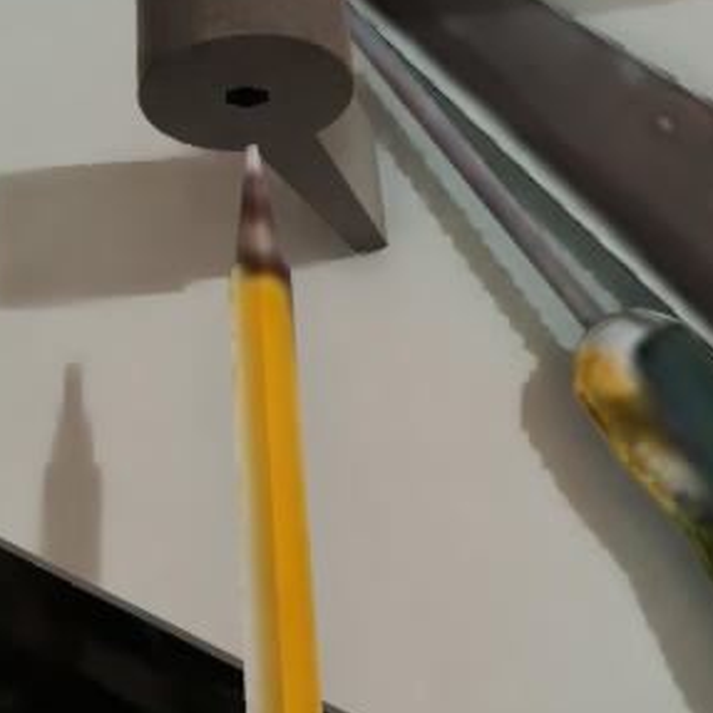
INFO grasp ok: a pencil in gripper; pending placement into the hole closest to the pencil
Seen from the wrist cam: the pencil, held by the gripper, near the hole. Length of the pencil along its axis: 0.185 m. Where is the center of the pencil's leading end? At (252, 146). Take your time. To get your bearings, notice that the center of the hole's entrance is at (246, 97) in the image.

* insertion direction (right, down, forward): [-0.03, -0.87, 0.50]
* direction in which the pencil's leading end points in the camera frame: [-0.02, -0.87, 0.50]
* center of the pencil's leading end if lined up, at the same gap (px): (251, 164)
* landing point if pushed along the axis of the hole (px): (247, 78)
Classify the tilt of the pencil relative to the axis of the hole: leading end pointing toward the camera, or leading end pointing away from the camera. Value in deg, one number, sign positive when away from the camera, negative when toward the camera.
0
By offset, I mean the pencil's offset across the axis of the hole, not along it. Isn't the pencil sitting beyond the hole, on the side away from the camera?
No
